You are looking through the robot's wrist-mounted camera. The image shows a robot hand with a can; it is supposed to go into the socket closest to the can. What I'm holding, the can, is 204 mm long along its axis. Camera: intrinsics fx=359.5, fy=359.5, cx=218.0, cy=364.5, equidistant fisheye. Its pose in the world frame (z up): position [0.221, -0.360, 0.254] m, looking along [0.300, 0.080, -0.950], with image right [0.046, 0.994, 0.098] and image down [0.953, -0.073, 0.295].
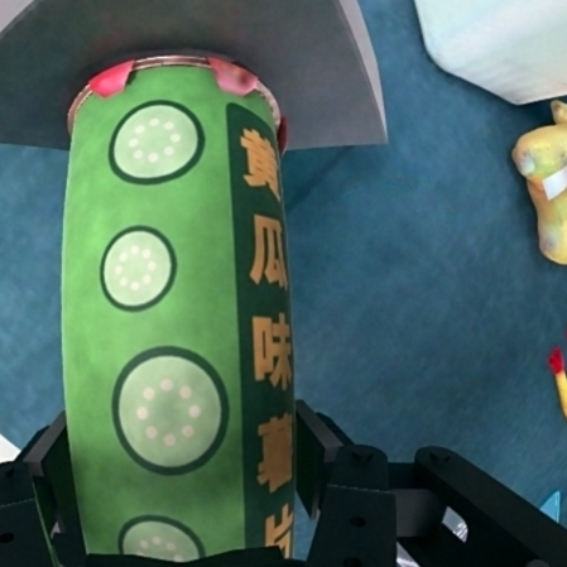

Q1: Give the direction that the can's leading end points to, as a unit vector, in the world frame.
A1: [-0.96, 0.03, -0.27]
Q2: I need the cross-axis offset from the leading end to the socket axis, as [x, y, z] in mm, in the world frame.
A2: [0.0, -3.9, -3.4]
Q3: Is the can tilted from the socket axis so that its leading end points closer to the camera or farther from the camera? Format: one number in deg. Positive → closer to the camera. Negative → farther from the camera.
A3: -15
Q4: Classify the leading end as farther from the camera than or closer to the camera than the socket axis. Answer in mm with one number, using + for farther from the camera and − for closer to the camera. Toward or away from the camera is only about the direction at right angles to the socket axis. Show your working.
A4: Leading end at (176,126), socket at (164,100)
Gap along the axis ≈ 11.9 mm
Pushed straight in, it lands at (175,95)
Its miss has a component of 4.1 px closer to the camera
Scale that way ≈ 1.17 px/mm
Offset = 4.1 / 1.17 = 3.5 mm
Final answer: -3.5
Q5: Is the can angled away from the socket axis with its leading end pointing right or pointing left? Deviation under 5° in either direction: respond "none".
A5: none
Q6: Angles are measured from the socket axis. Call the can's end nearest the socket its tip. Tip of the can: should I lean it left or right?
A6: Left.
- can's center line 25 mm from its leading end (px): (177,191)
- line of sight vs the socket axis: 65°
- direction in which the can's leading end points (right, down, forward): [-0.04, -1.00, -0.03]
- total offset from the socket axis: 5.2 mm
